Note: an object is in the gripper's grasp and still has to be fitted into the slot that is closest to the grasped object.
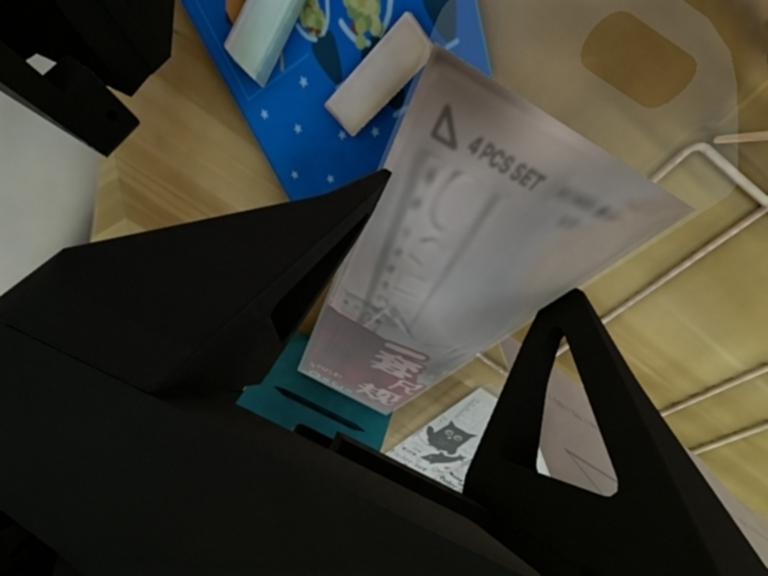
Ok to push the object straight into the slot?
No. Tilt the object's back end 2° left and 5° down in the image, pivoting on its leading end. Shift the object 16 mm left and 12 mm down in the image. Then push it straight in.
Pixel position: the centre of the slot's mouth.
[319, 409]
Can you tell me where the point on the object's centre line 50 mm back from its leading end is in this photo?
[361, 371]
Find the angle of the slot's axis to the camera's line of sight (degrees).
11°
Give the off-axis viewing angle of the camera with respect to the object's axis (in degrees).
22°
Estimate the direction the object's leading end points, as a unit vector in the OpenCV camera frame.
[-0.38, 0.60, 0.71]
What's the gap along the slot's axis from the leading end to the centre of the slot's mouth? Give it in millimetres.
Unclear when looking along the axis: roughly 1 to 26 mm. A look from the side would help.
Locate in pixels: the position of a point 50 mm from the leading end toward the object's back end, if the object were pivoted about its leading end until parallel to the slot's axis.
[358, 377]
